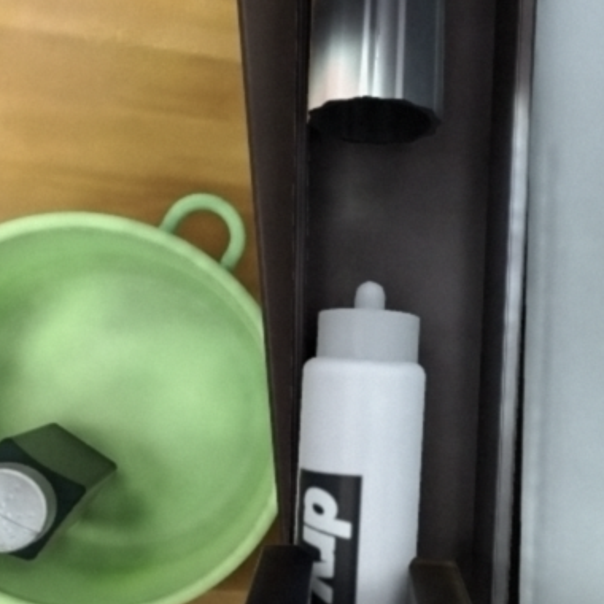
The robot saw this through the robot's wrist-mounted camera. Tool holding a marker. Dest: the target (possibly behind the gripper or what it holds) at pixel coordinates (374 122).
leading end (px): [371, 281]
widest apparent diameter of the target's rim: 115 px
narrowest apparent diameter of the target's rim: 41 px
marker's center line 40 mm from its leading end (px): [356, 559]
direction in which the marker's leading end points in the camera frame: [0.05, -1.00, -0.01]
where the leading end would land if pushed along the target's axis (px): [375, 127]
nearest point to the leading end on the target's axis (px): [369, 280]
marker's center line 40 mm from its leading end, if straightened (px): [362, 553]
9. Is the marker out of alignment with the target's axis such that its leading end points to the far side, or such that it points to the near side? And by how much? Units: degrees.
far side, 5°
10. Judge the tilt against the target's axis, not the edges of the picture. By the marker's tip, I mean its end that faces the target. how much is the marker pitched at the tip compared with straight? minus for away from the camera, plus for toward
-5°
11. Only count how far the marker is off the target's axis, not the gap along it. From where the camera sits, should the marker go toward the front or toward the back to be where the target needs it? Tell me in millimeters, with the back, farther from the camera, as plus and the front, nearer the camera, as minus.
-1.8 mm
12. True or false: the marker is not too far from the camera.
False
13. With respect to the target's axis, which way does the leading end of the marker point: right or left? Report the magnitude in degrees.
right, 1°
